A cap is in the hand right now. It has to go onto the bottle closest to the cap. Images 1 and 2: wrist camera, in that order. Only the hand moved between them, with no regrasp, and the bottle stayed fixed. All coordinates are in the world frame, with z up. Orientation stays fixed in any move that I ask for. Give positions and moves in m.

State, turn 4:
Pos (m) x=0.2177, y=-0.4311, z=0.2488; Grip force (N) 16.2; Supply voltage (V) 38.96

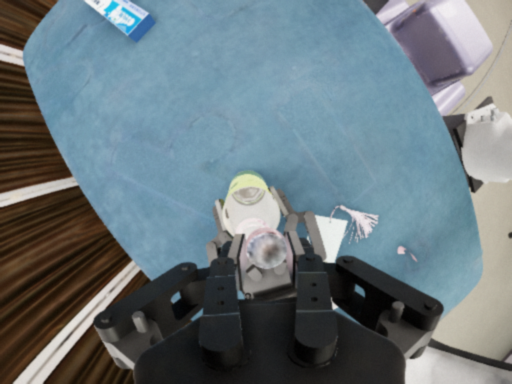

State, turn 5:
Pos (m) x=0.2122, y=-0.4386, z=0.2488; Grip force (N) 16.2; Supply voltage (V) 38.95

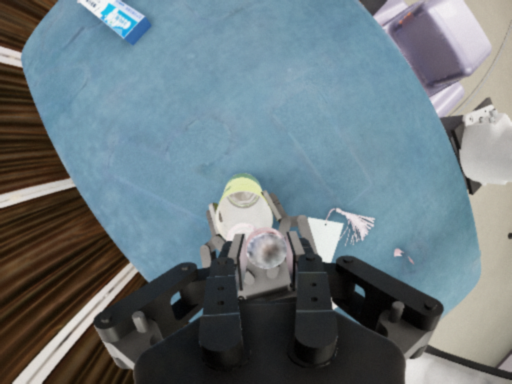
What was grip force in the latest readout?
16.2 N

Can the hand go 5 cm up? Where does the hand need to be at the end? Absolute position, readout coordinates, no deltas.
x=0.2122, y=-0.4386, z=0.2988

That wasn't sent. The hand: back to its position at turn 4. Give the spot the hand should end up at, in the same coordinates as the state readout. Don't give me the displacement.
x=0.2177, y=-0.4311, z=0.2488
